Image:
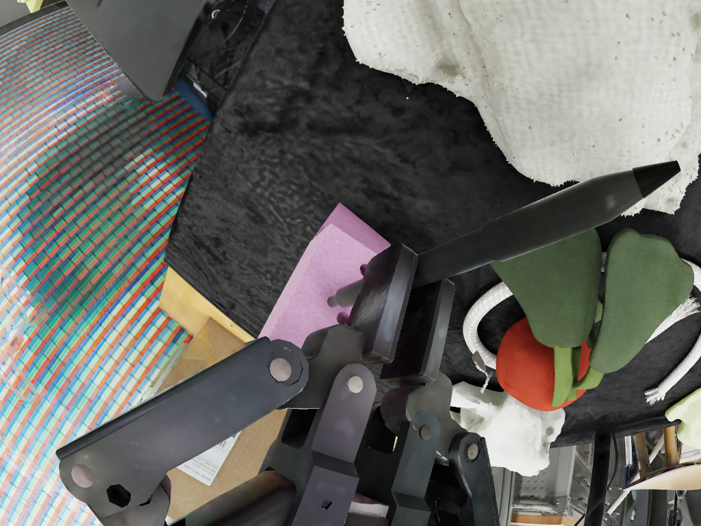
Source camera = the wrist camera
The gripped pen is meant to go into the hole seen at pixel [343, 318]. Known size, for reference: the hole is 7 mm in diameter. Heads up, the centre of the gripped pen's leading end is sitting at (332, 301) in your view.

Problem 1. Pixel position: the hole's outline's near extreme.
(336, 320)
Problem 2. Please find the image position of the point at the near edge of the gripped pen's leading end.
(327, 303)
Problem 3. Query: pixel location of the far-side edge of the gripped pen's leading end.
(338, 300)
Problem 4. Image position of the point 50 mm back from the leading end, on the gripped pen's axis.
(393, 280)
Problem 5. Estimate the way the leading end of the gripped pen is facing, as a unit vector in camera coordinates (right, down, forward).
[-0.48, 0.26, 0.84]
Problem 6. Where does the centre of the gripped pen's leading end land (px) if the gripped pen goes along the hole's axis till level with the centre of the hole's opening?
(330, 302)
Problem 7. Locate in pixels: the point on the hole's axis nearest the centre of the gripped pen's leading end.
(345, 318)
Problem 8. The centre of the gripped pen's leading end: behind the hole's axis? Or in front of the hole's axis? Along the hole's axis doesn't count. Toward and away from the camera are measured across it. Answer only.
in front
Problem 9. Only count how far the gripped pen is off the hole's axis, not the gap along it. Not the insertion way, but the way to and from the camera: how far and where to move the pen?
4.3 mm farther from the camera
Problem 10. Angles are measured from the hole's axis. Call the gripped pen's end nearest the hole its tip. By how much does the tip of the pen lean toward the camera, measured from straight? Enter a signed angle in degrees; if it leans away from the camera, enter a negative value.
4°
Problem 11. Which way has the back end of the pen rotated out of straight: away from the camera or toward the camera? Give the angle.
Away from the camera, 4°
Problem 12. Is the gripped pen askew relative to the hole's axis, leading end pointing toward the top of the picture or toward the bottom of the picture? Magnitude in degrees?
down, 1°
